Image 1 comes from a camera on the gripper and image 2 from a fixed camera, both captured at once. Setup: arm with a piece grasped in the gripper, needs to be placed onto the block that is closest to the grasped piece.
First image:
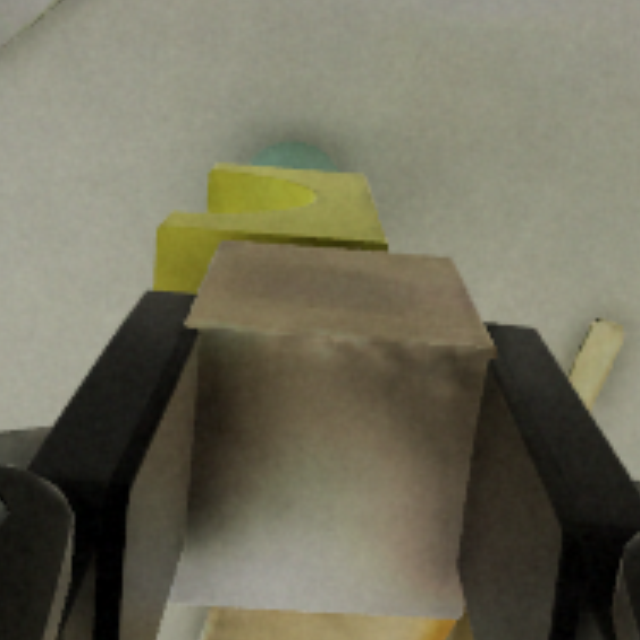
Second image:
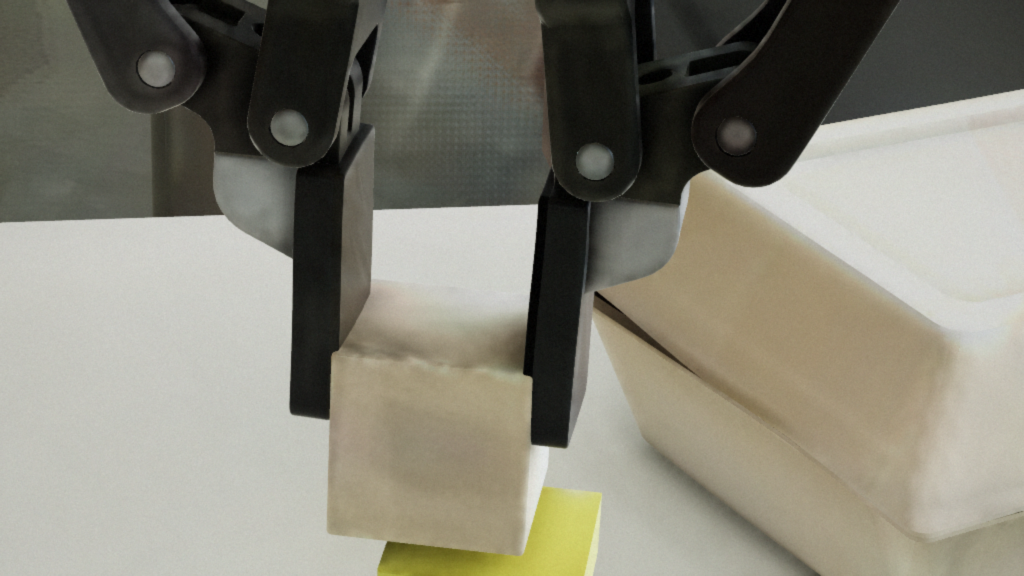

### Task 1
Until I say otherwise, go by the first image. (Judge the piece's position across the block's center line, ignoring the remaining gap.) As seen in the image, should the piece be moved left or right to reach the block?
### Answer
Left

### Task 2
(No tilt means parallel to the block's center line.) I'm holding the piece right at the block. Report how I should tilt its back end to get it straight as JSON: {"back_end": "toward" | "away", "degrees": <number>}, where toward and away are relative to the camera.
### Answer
{"back_end": "toward", "degrees": 3}

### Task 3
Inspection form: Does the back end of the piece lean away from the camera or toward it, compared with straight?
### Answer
The back end leans 3° away from the camera.
